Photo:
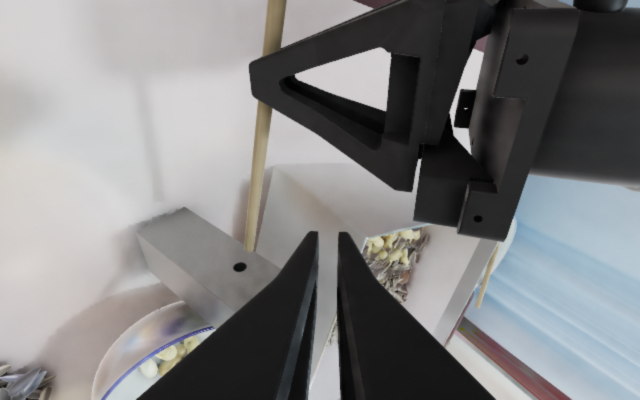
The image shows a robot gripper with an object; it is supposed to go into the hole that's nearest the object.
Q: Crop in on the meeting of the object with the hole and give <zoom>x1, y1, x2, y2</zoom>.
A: <zoom>200, 200, 300, 300</zoom>
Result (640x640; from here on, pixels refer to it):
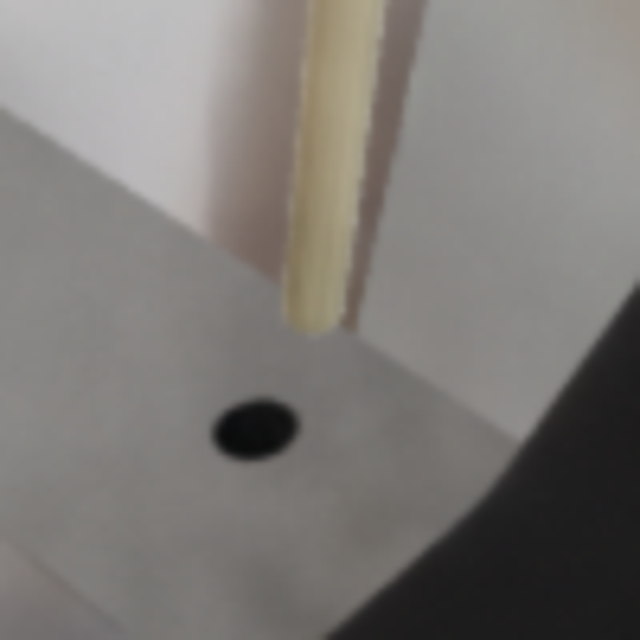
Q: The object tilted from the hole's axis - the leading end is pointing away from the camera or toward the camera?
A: away
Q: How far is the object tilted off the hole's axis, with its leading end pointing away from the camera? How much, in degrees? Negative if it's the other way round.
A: 4.4
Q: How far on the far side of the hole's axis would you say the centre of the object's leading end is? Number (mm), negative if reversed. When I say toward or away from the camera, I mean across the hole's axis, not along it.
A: 0.9
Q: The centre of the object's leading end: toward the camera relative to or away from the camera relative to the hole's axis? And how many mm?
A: away, 0.9 mm
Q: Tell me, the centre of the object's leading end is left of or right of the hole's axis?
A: right
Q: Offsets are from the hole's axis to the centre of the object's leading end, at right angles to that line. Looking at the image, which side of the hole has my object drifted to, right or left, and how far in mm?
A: Right, 6.6 mm
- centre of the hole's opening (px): [255, 429]
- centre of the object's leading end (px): [311, 319]
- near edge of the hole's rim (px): [259, 457]
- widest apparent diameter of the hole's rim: 81 px
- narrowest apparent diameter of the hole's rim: 55 px
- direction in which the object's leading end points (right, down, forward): [-0.19, 0.79, 0.58]
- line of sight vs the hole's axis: 46.0 deg
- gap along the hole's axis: 11.6 mm
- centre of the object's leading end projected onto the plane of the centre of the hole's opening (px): [324, 410]
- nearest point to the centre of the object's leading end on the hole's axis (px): [240, 339]
